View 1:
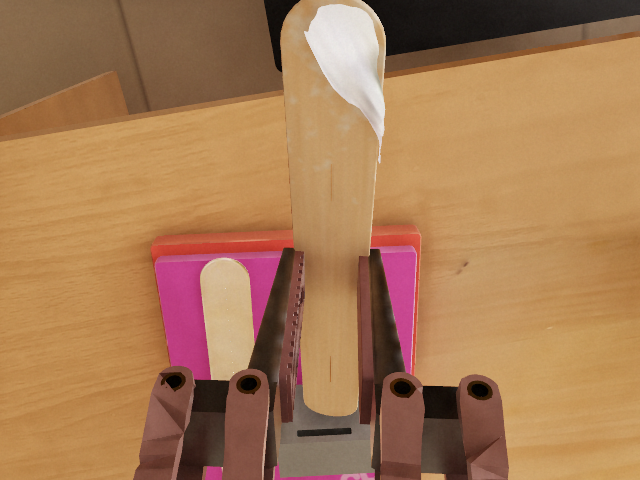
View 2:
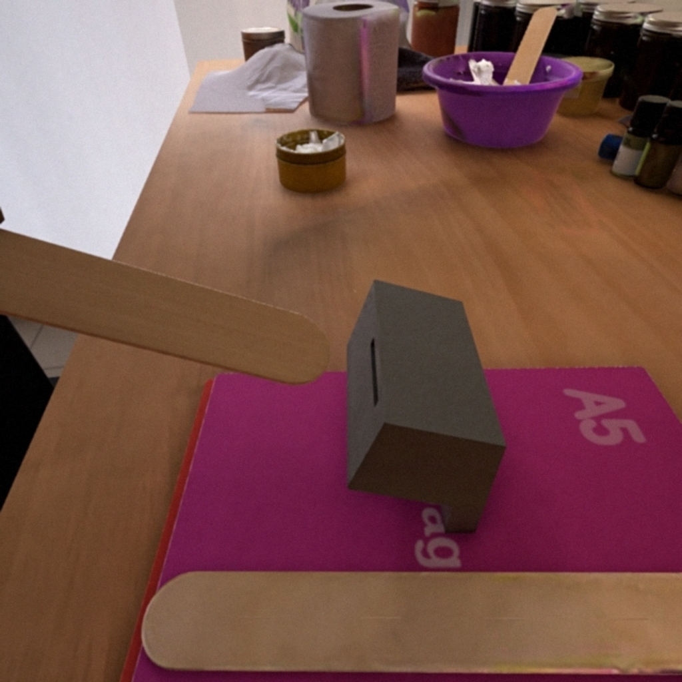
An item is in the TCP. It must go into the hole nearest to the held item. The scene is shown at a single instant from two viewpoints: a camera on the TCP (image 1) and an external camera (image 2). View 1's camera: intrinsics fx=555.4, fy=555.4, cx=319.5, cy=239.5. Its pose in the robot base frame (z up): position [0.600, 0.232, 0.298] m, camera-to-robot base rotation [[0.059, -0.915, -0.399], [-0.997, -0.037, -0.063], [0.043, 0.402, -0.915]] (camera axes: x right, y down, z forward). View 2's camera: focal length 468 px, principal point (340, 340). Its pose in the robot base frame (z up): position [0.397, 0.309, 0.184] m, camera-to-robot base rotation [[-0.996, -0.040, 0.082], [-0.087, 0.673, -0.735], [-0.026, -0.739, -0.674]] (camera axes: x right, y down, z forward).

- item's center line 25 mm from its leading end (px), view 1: (330, 389)
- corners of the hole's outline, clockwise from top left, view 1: (296, 430), (351, 427), (351, 434), (296, 436)
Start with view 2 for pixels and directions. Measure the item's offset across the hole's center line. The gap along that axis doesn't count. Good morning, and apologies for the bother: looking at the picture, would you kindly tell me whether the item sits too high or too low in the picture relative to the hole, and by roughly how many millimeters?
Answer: Too high, by 1.0 mm
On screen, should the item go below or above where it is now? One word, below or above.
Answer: below
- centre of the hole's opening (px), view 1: (324, 432)
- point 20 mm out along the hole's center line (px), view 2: (311, 356)
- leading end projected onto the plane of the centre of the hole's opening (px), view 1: (330, 429)
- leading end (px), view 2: (329, 357)
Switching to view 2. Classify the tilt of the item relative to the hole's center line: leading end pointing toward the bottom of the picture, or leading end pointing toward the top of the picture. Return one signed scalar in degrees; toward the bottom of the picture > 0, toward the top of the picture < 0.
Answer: +3
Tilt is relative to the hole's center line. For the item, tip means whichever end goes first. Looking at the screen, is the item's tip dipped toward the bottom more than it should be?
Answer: Yes
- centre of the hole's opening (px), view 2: (374, 370)
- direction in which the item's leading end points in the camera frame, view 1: [0.00, 0.69, 0.72]
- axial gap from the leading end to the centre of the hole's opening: 13.9 mm
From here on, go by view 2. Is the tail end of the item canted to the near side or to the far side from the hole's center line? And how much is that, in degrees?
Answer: near side, 3°
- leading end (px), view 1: (330, 414)
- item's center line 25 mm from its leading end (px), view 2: (250, 335)
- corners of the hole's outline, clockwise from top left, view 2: (373, 336), (378, 401), (374, 409), (370, 344)
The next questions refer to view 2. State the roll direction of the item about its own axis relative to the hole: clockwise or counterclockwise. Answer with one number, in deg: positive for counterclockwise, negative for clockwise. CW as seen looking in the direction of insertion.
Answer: -12
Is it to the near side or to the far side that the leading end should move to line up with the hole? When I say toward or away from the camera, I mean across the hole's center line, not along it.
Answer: near side
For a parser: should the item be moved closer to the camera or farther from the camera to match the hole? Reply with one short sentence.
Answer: It should be moved closer to the camera.
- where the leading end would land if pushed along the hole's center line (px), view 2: (371, 366)
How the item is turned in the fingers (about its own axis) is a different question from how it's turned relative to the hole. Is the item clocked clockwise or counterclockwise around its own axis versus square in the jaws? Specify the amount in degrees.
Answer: clockwise, 6°
